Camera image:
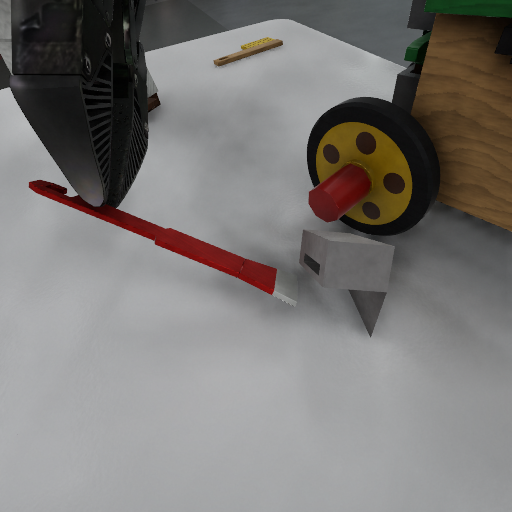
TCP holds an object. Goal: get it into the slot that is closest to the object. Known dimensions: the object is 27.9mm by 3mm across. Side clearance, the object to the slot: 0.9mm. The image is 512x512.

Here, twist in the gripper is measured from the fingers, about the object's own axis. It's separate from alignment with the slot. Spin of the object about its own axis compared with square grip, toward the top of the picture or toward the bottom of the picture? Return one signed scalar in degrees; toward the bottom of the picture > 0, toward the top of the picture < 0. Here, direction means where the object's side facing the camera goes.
22

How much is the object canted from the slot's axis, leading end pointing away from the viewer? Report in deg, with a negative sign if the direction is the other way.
-1

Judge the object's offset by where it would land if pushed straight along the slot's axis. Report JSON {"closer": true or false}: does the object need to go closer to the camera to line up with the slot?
{"closer": true}

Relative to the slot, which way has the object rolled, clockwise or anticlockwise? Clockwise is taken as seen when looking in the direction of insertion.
clockwise

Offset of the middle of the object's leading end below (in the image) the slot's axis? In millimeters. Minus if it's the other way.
13.5
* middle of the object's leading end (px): (296, 290)
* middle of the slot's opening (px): (311, 263)
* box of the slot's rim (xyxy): [303, 252, 320, 275]
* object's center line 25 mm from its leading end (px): (250, 271)
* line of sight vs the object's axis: 78°
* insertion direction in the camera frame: [0.99, 0.08, 0.07]
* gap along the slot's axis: 2.7 mm
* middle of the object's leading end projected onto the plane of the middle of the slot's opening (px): (301, 290)
